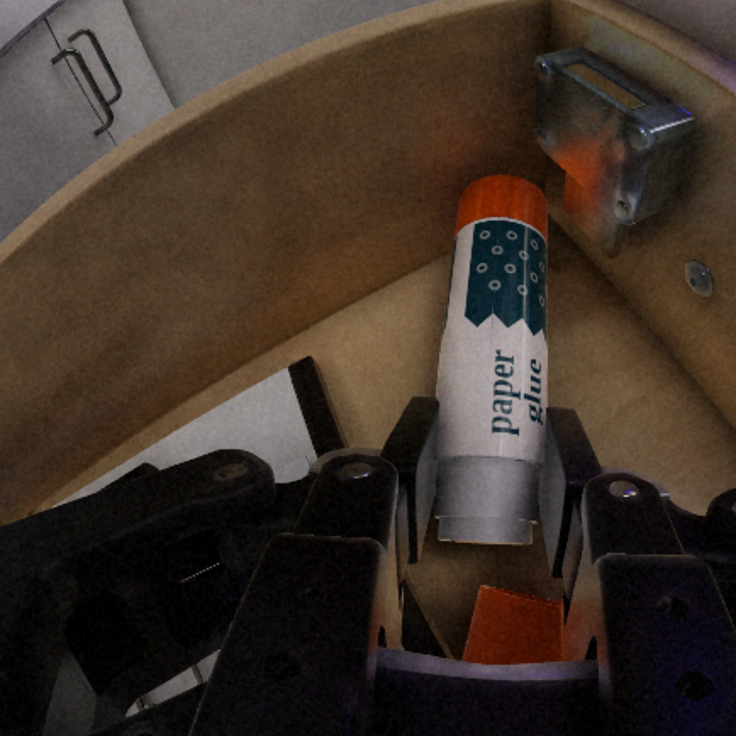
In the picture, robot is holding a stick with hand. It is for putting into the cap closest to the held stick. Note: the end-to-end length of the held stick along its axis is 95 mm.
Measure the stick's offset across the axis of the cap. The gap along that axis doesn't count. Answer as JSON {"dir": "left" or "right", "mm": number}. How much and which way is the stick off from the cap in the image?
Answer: {"dir": "left", "mm": 15}

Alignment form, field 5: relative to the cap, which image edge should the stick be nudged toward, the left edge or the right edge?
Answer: Right edge

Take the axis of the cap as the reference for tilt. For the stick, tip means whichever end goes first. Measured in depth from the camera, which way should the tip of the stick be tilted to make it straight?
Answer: Toward the camera

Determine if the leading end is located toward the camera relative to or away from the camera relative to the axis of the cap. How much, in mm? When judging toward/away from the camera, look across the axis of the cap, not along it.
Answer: Unclear from this view: probably between 8 mm toward and 12 mm away. A closer look or another angle would help.

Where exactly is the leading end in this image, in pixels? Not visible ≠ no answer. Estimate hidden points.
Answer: (485, 542)

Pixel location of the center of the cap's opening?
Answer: (540, 599)

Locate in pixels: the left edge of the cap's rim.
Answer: (488, 587)

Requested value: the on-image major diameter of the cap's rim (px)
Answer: 108 px

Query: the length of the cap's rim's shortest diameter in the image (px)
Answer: 5 px

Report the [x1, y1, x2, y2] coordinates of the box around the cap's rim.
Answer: [488, 587, 593, 611]

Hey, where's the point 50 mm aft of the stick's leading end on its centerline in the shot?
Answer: (494, 339)

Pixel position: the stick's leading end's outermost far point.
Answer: (487, 543)

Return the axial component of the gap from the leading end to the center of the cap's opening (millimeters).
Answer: 10 mm

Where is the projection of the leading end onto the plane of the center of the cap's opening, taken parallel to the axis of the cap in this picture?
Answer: (473, 583)

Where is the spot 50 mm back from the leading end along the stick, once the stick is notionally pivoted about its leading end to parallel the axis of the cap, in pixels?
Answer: (537, 348)

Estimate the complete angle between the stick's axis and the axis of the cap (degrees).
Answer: 13 deg
